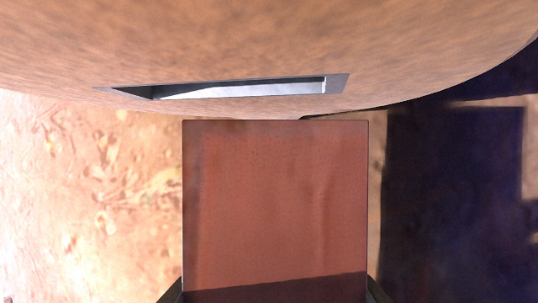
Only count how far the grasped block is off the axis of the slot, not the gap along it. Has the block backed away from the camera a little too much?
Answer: Yes
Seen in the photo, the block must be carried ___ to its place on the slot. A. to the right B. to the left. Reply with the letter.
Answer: B
